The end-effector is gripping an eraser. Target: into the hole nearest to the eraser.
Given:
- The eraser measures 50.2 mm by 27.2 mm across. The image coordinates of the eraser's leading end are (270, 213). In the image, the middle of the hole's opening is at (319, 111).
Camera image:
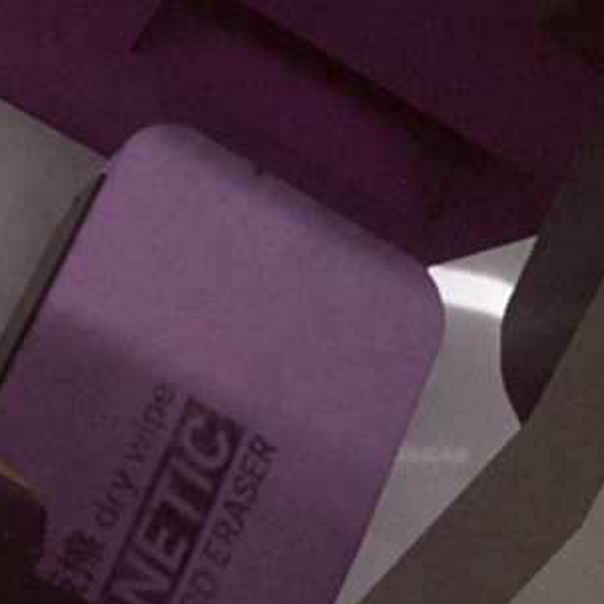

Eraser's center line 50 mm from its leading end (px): (122, 542)
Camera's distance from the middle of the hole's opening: 15.5 cm
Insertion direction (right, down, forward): [0.42, -0.89, 0.18]
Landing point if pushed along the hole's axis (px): (304, 141)
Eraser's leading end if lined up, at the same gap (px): (284, 189)
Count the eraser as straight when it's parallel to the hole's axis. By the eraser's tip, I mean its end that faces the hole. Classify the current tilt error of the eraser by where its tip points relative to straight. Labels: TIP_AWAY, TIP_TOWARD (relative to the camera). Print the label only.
TIP_AWAY
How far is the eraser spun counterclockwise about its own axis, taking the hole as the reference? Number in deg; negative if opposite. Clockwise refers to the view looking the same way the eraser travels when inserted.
-1
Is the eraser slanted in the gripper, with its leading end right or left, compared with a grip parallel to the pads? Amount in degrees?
0°
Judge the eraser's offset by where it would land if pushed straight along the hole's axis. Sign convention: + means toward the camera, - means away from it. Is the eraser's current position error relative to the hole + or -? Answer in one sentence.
The error is -.
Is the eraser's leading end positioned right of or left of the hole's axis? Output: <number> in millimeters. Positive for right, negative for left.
-0.2
